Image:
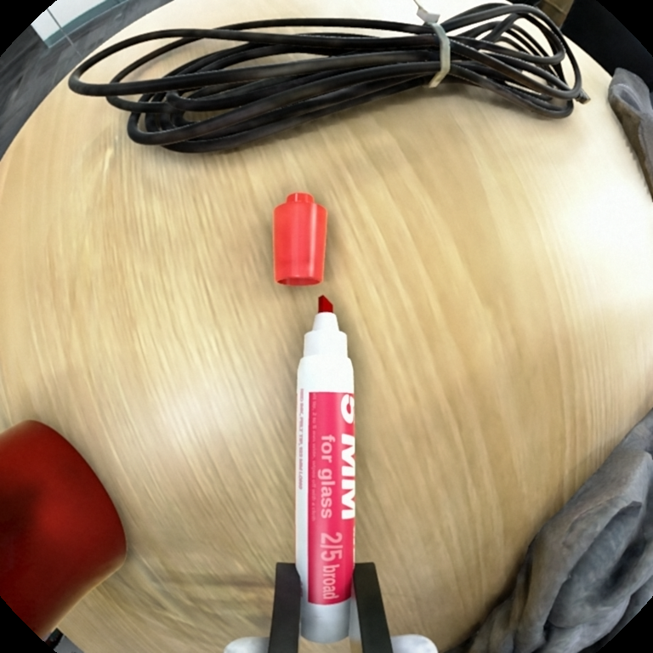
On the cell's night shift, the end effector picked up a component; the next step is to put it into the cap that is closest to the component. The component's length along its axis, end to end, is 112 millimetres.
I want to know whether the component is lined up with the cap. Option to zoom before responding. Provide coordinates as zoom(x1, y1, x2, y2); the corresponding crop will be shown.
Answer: zoom(240, 220, 400, 380)
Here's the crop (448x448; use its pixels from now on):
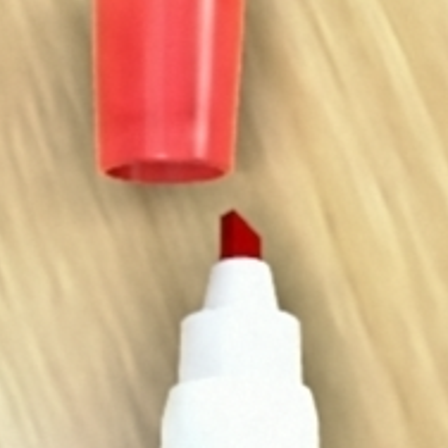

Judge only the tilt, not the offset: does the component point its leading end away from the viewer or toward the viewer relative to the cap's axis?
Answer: away

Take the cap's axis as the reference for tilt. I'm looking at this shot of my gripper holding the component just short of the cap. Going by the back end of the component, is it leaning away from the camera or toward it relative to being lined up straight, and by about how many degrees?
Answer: Toward the camera, 16°

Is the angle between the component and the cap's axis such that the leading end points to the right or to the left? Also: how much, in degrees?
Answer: right, 1°

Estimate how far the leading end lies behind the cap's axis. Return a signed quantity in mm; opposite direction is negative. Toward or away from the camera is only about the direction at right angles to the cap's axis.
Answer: +3

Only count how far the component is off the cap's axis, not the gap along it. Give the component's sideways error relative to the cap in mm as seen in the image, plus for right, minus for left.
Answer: +8 mm

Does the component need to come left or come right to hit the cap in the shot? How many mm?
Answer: Left, 8 mm

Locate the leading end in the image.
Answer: (235, 214)

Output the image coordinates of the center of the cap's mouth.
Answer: (164, 172)

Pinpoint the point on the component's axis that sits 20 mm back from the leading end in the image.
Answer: (234, 386)

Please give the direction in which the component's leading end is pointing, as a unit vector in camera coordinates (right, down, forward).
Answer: [0.00, -0.95, 0.32]

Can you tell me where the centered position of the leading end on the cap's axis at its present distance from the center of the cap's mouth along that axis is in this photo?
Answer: (164, 210)

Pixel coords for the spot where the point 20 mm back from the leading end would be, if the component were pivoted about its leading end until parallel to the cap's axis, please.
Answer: (235, 390)

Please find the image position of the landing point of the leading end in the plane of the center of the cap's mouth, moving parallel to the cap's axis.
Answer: (235, 178)
